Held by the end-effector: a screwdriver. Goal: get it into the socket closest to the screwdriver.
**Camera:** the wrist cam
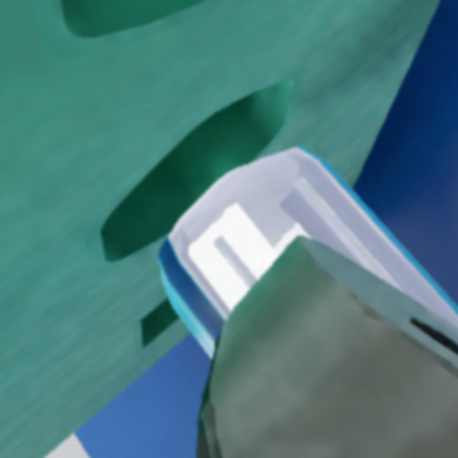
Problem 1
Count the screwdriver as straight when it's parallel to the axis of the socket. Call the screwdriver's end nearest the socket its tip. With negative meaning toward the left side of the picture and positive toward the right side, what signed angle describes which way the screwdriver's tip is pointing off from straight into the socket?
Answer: +2°
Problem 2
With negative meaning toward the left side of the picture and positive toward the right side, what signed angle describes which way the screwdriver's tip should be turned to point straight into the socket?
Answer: -2°
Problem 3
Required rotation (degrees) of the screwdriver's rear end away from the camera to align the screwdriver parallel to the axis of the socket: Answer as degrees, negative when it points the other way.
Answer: 6
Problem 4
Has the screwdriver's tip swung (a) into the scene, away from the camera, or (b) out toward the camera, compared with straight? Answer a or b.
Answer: a
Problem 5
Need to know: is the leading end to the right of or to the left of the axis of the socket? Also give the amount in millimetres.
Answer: Left, 0.3 mm
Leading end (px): x=223, y=201
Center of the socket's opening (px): x=200, y=172
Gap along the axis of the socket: 4.4 mm
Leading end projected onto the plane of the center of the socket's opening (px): x=198, y=173
